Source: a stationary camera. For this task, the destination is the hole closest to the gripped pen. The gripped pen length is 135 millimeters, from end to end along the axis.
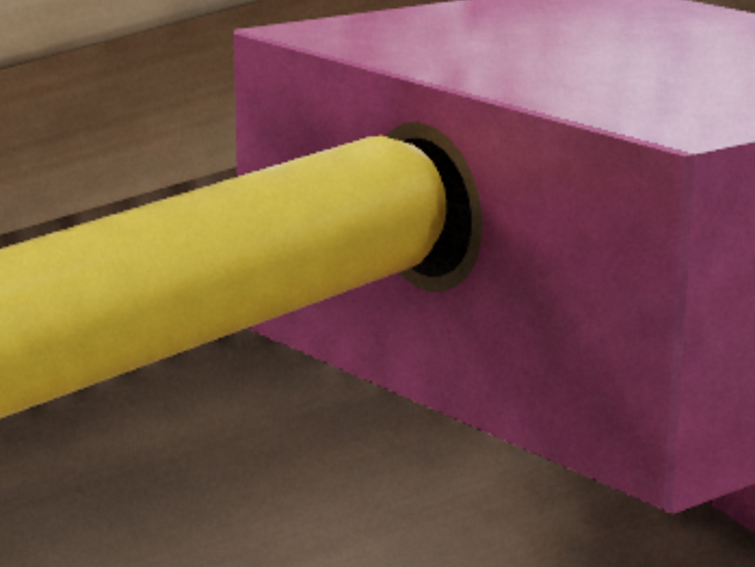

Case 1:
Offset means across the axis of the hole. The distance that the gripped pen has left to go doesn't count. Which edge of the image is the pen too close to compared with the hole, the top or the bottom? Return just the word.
top
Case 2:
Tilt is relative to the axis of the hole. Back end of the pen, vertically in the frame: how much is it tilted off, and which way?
5°, down
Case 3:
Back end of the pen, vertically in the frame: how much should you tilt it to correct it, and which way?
5°, up
